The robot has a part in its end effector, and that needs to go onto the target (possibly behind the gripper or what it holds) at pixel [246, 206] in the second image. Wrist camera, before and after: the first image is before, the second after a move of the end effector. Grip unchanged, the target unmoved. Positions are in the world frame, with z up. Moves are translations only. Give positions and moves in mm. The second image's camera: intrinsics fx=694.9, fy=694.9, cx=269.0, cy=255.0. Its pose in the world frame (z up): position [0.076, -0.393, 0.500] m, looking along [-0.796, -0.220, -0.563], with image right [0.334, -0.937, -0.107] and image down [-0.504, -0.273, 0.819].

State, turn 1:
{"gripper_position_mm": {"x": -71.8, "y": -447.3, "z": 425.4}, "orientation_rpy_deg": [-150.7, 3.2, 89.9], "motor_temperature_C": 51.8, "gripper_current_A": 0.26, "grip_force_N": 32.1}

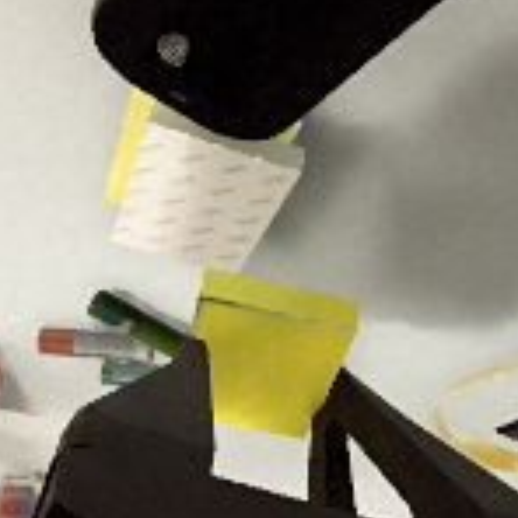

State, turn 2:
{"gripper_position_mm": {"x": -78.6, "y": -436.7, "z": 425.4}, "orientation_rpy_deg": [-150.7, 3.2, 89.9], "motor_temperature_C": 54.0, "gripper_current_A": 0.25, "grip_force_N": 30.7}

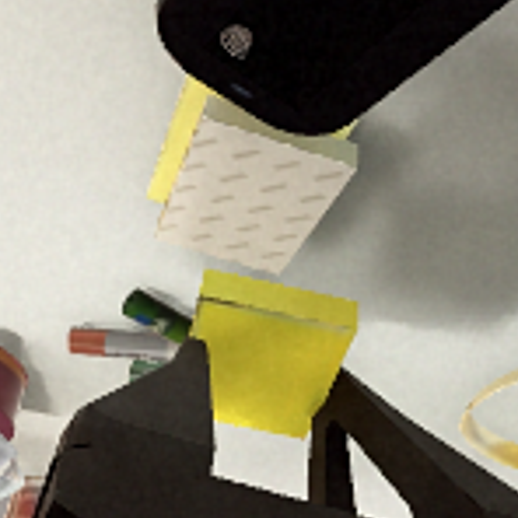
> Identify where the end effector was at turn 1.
{"x": -71.8, "y": -447.3, "z": 425.4}
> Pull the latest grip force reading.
30.7 N
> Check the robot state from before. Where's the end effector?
{"x": -78.6, "y": -436.7, "z": 425.4}
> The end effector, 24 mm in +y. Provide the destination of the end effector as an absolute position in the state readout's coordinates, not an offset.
{"x": -78.6, "y": -412.7, "z": 425.4}
